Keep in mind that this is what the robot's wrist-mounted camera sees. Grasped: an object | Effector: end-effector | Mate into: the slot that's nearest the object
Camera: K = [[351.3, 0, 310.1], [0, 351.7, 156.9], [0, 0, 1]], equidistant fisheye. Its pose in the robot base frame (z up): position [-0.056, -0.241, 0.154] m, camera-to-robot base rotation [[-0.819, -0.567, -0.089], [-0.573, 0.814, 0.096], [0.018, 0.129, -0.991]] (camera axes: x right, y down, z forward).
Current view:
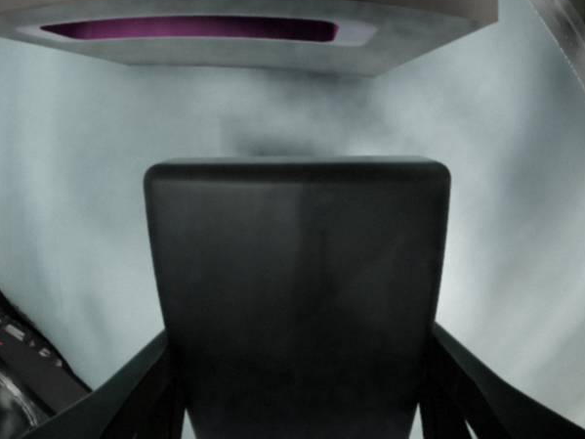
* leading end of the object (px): (296, 159)
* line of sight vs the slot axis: 78 deg
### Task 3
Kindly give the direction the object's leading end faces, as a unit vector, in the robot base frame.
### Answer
[0.58, -0.82, 0.00]
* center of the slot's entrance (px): (177, 27)
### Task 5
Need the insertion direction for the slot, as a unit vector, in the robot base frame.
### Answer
[0.51, -0.86, 0.00]
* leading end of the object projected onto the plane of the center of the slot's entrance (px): (305, 35)
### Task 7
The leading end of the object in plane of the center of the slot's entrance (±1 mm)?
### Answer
no
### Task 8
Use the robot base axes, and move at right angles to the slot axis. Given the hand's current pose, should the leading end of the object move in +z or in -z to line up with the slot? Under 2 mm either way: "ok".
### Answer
+z
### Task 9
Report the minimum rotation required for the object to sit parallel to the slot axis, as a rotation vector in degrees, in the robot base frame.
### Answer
[0, 0, -5]
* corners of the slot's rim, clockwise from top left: (32, 27), (341, 22), (332, 43), (79, 40)
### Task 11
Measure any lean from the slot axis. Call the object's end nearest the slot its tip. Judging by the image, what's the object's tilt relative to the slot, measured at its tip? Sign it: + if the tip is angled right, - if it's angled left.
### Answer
-5°
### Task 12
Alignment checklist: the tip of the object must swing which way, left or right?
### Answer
right
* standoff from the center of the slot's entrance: 27.8 mm
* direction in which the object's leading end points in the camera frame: [-0.01, -0.99, -0.13]
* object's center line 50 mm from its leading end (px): (299, 344)
